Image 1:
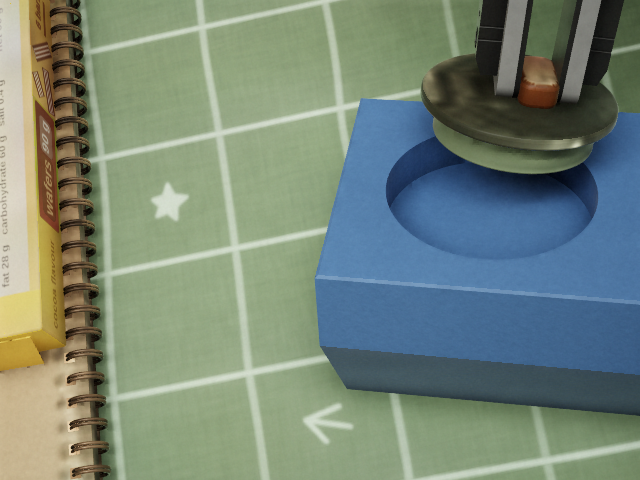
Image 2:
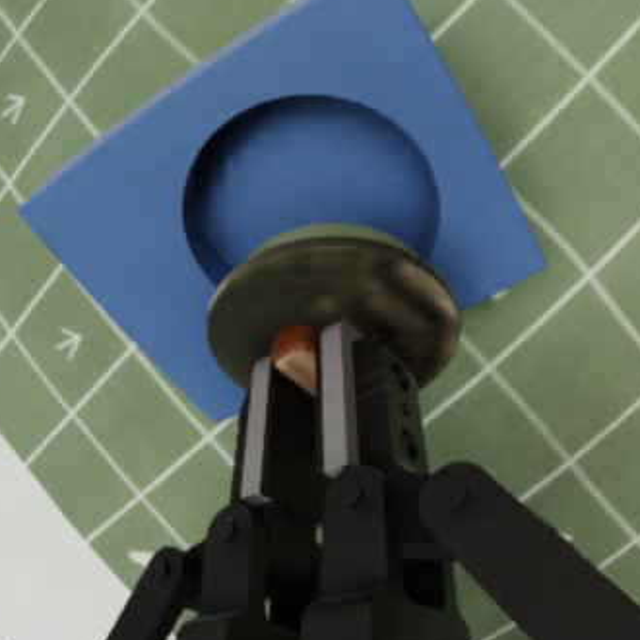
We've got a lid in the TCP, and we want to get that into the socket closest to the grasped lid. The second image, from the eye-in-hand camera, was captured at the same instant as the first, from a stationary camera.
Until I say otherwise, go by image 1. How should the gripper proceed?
Swing the lid's tail end 5.5 degrees to the left and 8.5 degrees nearer to the camera, pivoting on its leading end. Move the lid 5 mm to the left and 18 mm nearer to the camera. Then push it straight in.
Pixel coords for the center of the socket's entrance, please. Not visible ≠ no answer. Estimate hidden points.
(490,189)
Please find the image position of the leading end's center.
(512,134)
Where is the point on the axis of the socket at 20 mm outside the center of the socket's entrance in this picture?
(494,134)
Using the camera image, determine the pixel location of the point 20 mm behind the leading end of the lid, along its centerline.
(522,75)
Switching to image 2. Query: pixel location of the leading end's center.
(333,300)
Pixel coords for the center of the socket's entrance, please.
(310,221)
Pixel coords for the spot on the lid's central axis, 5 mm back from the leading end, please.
(333,315)
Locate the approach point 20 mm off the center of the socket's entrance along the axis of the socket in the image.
(308,264)
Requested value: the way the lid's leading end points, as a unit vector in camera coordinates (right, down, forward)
[0.02, -0.63, 0.78]
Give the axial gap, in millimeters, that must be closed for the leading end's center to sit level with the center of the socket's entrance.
7 mm
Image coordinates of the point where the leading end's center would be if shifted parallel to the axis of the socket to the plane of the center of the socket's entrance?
(333,284)
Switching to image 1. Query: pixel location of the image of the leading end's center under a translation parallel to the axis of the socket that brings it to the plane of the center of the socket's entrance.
(510,153)
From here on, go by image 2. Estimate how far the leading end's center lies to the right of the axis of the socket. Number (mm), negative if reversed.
6
